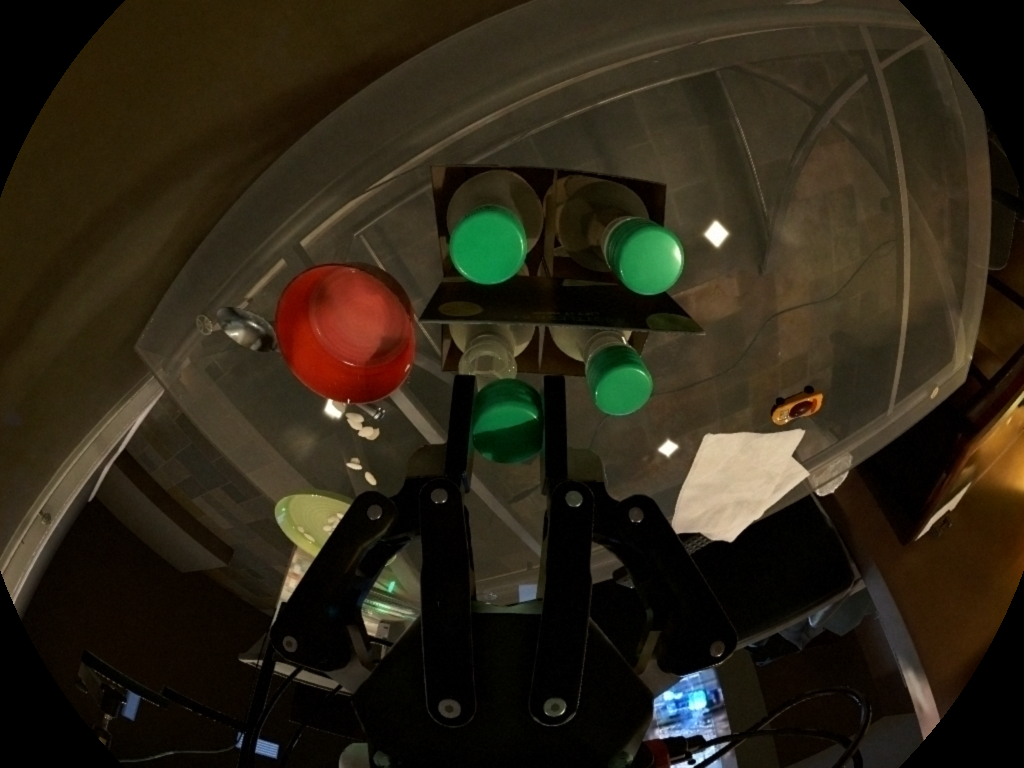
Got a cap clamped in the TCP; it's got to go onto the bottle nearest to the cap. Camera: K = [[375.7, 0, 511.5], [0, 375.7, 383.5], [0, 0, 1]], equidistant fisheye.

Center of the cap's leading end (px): x=508, y=408
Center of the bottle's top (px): x=485, y=391
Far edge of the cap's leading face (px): x=506, y=436
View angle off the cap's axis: 31.7 deg
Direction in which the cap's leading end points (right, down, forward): [-0.01, -0.47, 0.88]
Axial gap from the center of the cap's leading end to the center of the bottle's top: 13.6 mm
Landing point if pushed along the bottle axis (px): x=508, y=387
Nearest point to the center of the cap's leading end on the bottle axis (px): x=484, y=411

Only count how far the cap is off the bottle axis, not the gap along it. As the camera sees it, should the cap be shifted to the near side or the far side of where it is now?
the far side

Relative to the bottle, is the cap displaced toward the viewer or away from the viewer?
Toward the viewer

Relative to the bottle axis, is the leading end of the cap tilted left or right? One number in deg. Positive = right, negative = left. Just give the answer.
0.3

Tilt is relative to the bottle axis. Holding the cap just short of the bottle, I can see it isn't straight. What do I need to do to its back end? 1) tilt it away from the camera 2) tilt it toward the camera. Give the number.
1
